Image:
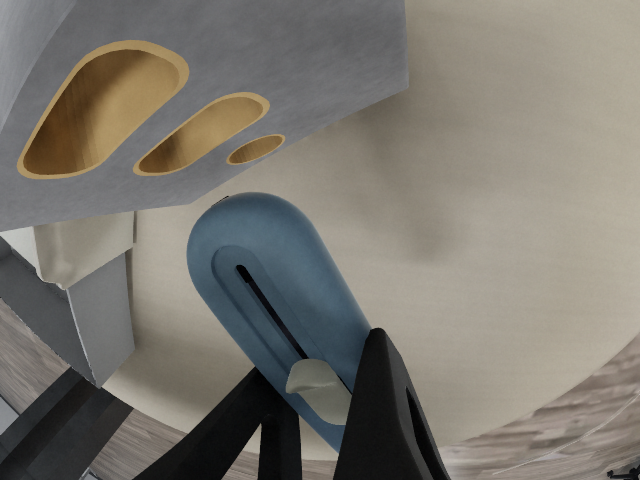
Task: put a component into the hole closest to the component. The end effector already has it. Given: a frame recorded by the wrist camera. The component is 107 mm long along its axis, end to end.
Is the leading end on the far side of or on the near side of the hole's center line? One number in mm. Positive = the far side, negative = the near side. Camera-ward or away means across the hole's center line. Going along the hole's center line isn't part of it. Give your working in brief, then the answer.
Leading end at (216, 202), hole at (198, 138)
Gap along the axis ≈ 19.3 mm
Pushed straight in, it lands at (187, 124)
Its miss has a component of 17.8 px to the near side
Scale that way ≈ 1.74 px/mm
Offset = 17.8 / 1.74 = 10.2 mm
Final answer: -10.2
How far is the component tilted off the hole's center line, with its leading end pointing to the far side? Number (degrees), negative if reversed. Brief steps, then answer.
If it were straight, the component would be seen about 79° from end-on
It's seen about 91° from end-on
Its back end leans 91 - 79 = 12° to the far side, so its leading end points to the near side
Final answer: -12
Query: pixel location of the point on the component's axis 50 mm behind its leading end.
(329, 370)
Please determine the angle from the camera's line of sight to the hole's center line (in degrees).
67°
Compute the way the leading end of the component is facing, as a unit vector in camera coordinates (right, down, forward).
[-0.47, -0.83, -0.28]
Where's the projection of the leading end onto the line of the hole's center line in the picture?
(224, 208)
